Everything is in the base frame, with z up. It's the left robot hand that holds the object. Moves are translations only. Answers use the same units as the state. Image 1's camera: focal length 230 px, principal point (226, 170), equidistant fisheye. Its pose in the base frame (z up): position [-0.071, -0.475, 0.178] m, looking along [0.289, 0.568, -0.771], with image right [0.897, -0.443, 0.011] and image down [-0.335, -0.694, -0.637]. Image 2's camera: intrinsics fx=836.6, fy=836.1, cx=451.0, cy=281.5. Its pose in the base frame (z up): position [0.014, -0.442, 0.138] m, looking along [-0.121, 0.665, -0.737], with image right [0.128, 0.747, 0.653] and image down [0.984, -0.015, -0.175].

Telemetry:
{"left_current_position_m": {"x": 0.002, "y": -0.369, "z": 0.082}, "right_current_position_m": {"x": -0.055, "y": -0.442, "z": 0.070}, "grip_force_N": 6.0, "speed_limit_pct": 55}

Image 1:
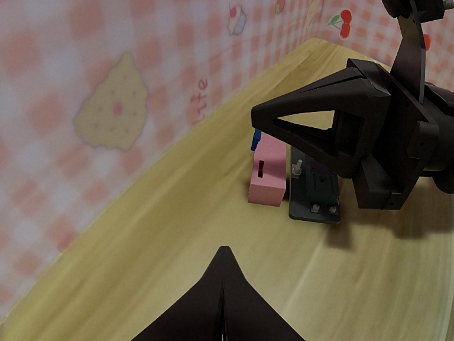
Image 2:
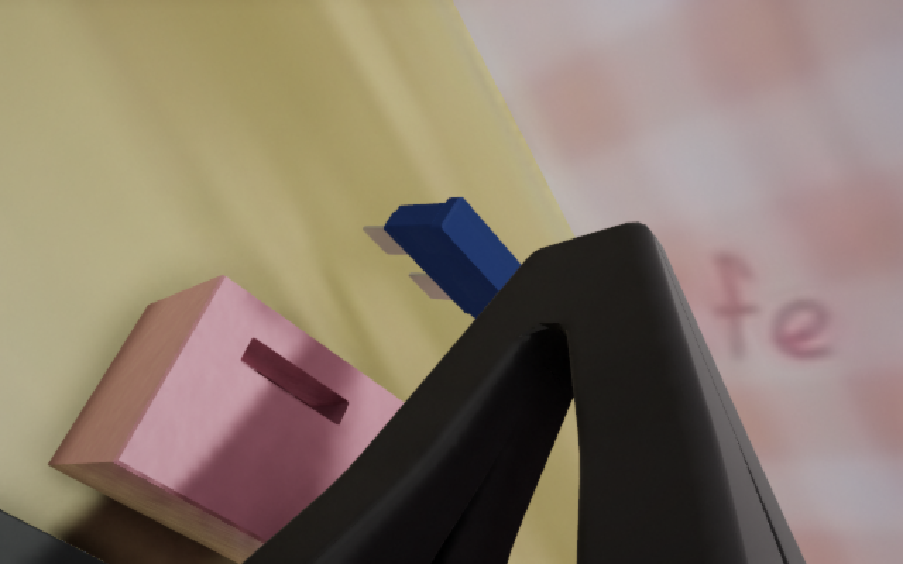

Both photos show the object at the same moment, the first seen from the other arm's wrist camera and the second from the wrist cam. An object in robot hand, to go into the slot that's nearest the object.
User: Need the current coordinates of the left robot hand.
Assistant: {"x": 0.002, "y": -0.369, "z": 0.082}
